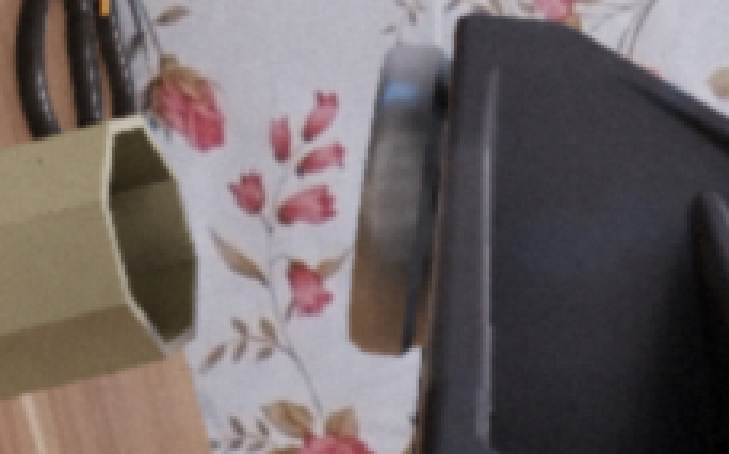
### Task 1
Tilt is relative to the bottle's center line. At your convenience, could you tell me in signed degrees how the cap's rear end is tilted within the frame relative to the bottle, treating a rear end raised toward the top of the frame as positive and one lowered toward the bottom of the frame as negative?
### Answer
-22°
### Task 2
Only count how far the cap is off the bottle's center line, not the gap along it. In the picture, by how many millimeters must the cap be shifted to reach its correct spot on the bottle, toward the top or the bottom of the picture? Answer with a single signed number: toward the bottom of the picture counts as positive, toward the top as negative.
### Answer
-1.6 mm
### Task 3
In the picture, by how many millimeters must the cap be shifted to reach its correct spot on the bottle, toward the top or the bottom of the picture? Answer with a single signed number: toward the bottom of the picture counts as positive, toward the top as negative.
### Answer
-1.6 mm
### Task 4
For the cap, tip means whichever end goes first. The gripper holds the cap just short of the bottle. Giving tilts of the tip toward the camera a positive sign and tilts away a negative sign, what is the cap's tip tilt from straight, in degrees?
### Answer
+8°
